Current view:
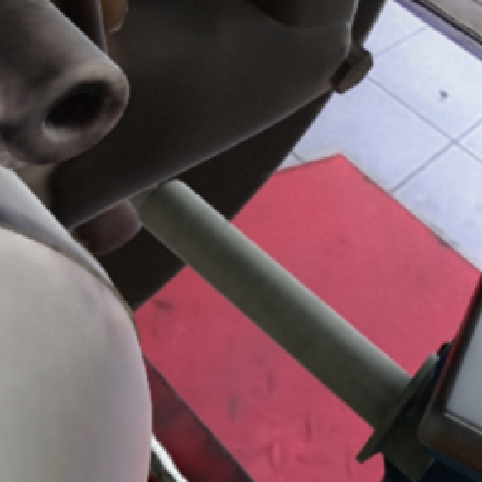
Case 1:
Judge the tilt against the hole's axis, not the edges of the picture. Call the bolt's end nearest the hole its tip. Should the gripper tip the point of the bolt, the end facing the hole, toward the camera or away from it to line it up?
Away from it
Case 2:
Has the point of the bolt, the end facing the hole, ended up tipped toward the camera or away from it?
Toward the camera
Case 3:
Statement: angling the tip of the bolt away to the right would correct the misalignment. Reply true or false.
true
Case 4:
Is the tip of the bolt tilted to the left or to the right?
The tip is tilted to the left.
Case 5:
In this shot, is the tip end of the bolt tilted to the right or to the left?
It's tilted to the left.
